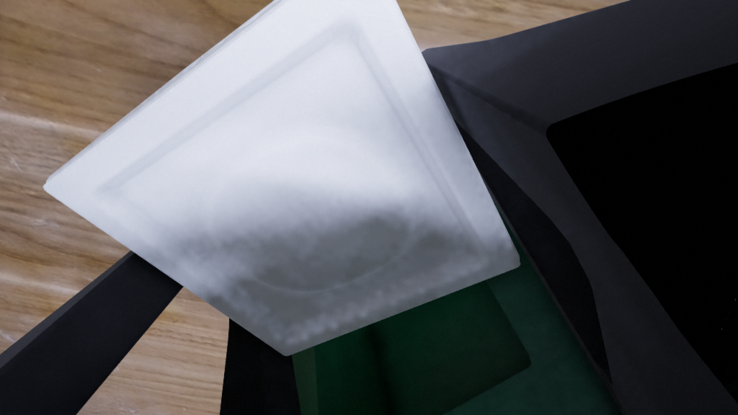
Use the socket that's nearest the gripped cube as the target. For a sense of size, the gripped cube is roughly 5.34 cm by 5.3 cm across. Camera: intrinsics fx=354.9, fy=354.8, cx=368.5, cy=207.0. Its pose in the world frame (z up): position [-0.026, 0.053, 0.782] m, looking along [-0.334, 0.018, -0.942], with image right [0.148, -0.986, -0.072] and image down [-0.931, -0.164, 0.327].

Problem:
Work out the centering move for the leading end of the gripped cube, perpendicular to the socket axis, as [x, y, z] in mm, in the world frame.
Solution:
[-14.0, 5.9, 10.0]
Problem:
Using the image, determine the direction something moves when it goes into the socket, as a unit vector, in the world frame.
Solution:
[-0.58, -0.72, -0.38]
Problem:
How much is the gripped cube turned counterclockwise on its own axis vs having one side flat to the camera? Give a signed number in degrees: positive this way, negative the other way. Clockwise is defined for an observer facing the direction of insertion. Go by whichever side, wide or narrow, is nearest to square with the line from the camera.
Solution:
-21
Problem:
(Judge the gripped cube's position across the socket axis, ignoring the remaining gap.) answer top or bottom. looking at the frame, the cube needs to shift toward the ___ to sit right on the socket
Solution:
bottom
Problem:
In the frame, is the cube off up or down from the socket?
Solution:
up
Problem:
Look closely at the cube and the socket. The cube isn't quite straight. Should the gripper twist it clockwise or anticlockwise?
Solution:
anticlockwise
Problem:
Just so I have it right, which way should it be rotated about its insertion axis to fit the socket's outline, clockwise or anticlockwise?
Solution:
Anticlockwise
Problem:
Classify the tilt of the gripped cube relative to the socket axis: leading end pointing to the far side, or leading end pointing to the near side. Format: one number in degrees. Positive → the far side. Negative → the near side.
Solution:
2
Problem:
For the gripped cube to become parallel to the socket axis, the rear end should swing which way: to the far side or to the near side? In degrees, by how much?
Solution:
2° to the far side
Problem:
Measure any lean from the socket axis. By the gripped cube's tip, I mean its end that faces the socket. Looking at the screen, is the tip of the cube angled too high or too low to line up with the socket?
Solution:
Too low
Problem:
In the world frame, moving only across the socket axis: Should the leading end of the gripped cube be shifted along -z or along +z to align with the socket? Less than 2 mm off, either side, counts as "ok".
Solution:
+z
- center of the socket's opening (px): (387, 316)
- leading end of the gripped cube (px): (383, 229)
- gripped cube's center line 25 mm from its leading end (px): (326, 156)
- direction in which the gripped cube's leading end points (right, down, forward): [0.51, 0.67, 0.54]
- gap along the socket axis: 15.1 mm
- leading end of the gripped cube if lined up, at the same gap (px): (348, 293)
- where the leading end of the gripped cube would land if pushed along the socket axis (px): (417, 256)
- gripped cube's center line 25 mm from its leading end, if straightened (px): (310, 171)
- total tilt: 11°
